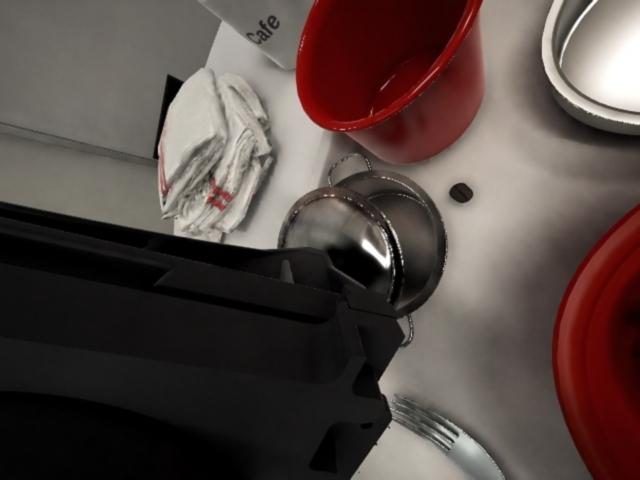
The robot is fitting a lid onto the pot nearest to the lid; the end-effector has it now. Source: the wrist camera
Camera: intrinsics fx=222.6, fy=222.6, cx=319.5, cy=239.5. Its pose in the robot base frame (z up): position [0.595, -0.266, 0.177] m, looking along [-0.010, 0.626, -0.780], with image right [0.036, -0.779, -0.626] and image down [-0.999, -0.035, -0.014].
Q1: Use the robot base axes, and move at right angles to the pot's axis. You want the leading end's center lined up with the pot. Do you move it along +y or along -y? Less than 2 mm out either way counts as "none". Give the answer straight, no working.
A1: -y
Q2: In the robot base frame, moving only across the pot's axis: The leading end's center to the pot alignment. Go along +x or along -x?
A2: +x
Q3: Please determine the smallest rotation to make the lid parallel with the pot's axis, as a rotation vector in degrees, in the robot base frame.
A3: [-2, 7, 0]
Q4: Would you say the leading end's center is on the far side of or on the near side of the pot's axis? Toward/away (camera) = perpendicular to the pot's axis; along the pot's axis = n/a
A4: Far side
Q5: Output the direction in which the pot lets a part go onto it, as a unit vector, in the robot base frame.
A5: [0.00, 0.00, -1.00]
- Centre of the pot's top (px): (362, 245)
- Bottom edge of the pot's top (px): (368, 322)
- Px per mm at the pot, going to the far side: 1.4
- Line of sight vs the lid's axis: 37°
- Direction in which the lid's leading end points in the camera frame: [0.60, -0.10, 0.79]
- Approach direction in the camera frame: [0.63, 0.01, 0.78]
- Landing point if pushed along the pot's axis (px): (342, 261)
